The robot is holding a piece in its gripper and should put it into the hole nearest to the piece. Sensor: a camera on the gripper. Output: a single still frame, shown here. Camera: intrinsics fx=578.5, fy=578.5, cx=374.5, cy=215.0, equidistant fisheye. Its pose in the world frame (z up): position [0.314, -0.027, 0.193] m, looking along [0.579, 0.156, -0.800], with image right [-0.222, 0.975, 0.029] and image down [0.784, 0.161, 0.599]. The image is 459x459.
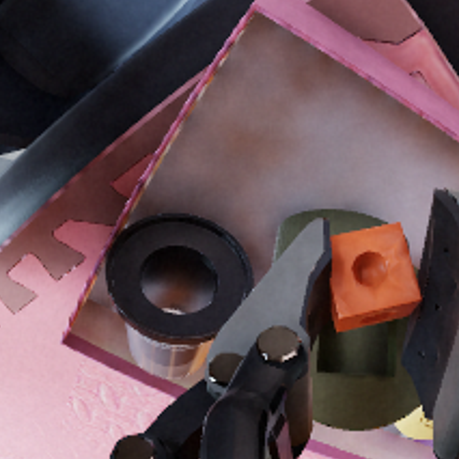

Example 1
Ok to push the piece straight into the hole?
No. Tilt the piece's rear end 6° right and 2° down in the image, pivoting on its leading end. Roll it 17° clockwise, as seen from its rear end. Shift the piece 2 mm right and 10 mm down in the image. Then guide it straight in.
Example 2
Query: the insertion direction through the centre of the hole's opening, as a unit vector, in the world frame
[0.82, 0.00, -0.57]
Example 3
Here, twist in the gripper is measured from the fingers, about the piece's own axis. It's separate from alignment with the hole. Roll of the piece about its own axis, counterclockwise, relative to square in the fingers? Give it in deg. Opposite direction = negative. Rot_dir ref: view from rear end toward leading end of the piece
15
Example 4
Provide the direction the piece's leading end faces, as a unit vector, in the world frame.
[0.84, 0.11, -0.54]
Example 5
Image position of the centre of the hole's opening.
[358, 335]
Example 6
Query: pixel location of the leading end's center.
[364, 288]
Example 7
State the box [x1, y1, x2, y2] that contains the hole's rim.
[316, 293, 398, 377]
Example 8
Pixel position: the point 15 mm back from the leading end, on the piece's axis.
[369, 274]
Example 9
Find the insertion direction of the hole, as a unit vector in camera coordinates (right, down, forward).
[-0.20, 0.31, 0.93]
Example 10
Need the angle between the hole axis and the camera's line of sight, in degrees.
12°
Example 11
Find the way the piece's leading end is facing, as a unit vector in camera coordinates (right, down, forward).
[-0.10, 0.35, 0.93]
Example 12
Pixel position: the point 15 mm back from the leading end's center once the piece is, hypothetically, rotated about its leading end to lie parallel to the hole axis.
[375, 276]
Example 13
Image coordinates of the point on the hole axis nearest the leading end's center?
[371, 326]
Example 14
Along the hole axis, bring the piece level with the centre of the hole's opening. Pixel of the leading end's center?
[351, 301]
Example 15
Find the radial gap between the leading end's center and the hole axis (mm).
10 mm
